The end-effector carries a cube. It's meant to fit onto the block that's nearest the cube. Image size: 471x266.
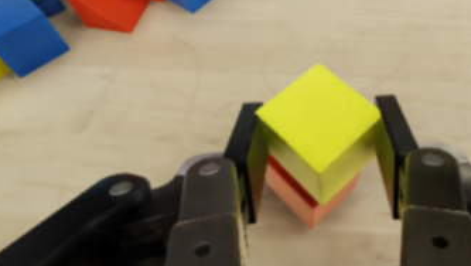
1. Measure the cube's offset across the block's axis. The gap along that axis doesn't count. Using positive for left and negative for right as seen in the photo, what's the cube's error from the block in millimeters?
-3.2 mm
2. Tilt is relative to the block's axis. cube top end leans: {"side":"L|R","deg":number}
{"side":"L","deg":5}
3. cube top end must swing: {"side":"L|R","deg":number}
{"side":"R","deg":5}
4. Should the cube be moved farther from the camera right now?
Yes
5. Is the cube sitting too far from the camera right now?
No
